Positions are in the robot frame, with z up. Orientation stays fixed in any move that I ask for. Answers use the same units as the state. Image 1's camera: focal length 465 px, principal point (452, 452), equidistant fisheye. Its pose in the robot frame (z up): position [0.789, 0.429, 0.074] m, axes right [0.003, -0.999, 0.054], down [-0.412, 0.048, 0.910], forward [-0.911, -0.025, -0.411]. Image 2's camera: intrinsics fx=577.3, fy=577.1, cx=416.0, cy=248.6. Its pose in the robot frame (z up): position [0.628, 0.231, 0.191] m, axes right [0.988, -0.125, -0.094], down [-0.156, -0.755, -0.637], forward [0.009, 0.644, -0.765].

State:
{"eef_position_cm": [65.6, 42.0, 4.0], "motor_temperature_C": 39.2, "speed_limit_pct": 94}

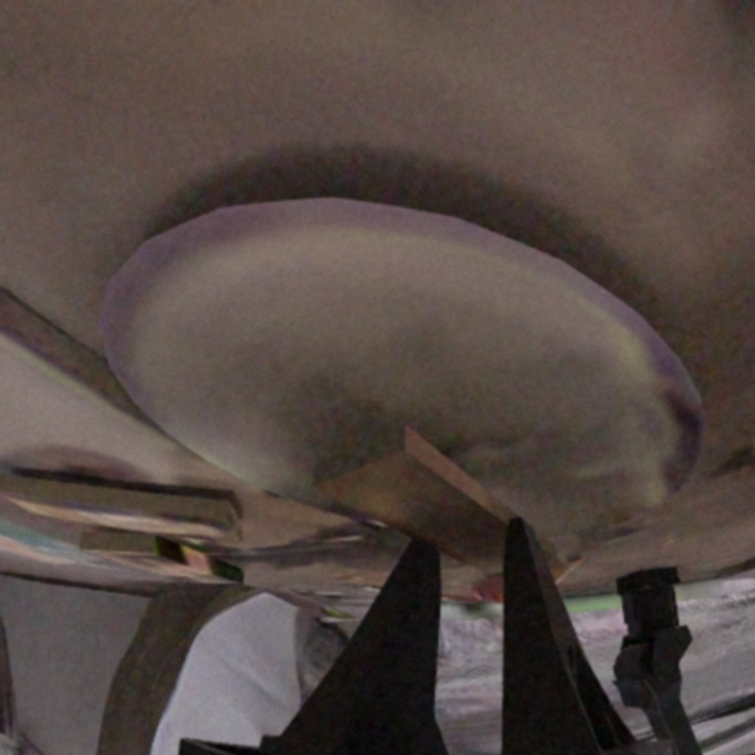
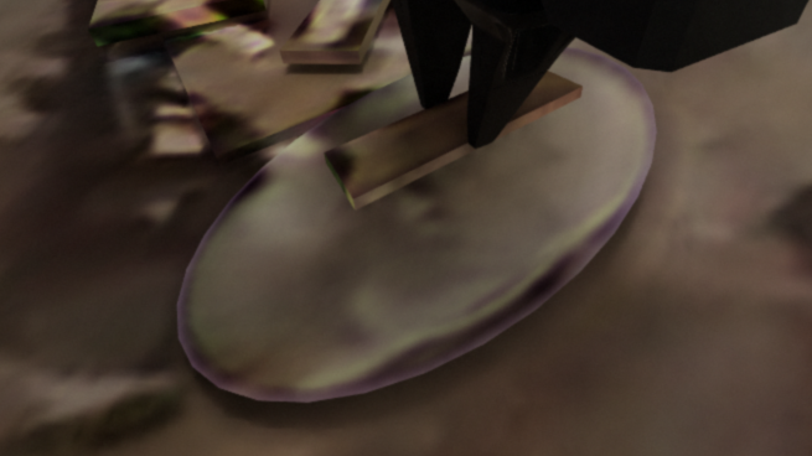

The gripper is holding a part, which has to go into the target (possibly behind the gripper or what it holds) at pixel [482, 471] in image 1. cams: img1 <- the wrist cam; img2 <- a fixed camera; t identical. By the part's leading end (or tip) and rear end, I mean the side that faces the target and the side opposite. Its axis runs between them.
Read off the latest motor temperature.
39.2 C
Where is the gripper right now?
[65.6, 42.0, 4.0]
